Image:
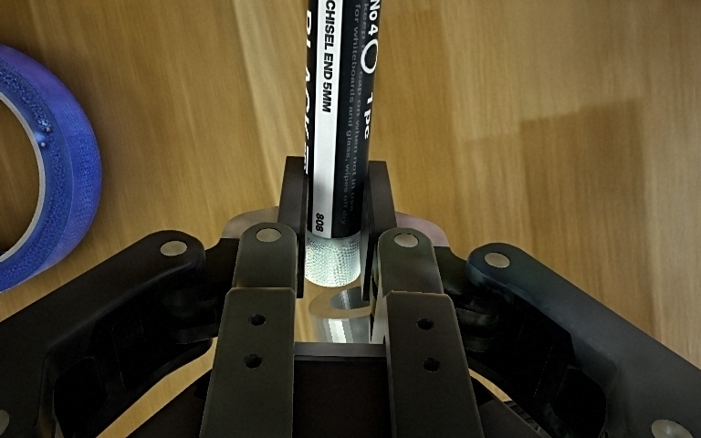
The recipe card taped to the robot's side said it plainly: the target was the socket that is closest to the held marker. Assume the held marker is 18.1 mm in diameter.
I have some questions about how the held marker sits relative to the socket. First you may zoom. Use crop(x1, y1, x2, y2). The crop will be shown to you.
crop(210, 80, 520, 390)
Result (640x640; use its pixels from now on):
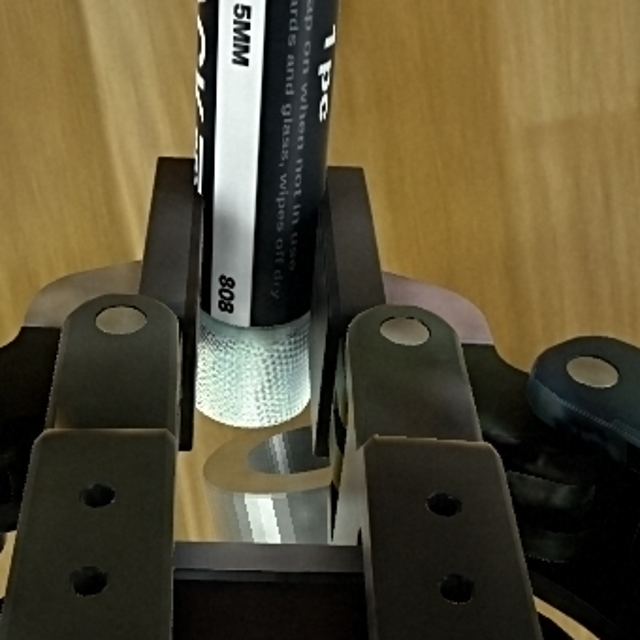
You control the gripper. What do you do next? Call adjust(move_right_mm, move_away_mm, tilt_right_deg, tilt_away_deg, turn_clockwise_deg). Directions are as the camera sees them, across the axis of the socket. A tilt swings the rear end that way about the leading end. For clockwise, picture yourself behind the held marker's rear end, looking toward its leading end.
adjust(7.0, 2.4, -13, 22, 0)
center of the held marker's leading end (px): (249, 389)
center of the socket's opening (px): (309, 447)
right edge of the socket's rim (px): (373, 433)
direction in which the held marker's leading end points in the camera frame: [-0.06, 0.85, 0.53]
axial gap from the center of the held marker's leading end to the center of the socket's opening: 11.6 mm
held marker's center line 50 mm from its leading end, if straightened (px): (176, 51)
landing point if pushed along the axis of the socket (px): (265, 462)
